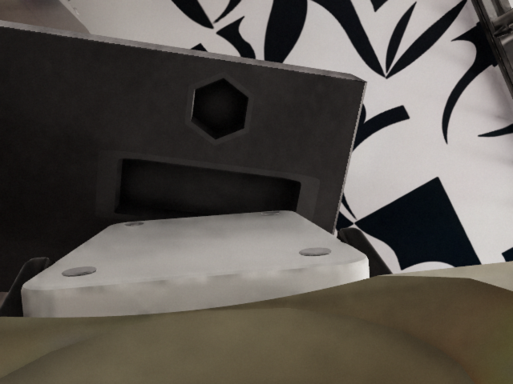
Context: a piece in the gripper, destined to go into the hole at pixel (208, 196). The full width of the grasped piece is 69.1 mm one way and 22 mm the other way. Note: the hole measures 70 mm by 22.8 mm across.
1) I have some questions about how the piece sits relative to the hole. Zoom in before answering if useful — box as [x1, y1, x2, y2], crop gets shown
[50, 64, 370, 384]
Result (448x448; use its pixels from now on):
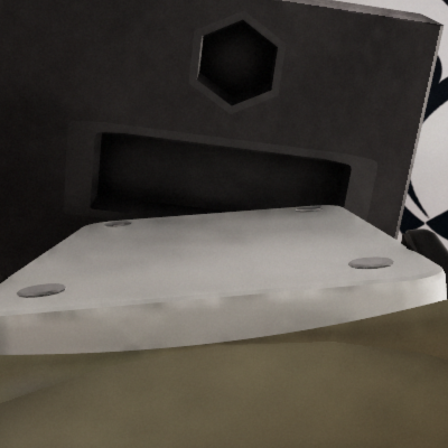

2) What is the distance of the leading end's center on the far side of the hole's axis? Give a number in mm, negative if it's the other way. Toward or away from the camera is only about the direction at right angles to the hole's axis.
17

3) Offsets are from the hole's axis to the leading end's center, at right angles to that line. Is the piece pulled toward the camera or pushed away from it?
pushed

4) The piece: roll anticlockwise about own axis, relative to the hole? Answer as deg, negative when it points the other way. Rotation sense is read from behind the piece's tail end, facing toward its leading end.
11

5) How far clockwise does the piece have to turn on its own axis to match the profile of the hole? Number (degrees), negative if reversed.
11

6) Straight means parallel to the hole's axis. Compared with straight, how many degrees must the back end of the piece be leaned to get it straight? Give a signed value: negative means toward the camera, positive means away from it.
+16°
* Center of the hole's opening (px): [221, 185]
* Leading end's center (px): [217, 251]
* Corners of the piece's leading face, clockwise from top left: [100, 221], [326, 204], [331, 280], [106, 299]
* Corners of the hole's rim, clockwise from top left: [95, 129], [352, 162], [338, 238], [89, 208]
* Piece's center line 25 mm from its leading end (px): [217, 267]
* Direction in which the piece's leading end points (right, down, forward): [-0.09, -0.06, 0.99]
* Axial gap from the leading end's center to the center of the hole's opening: 6 mm
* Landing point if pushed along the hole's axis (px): [218, 241]
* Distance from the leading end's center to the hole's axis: 17 mm
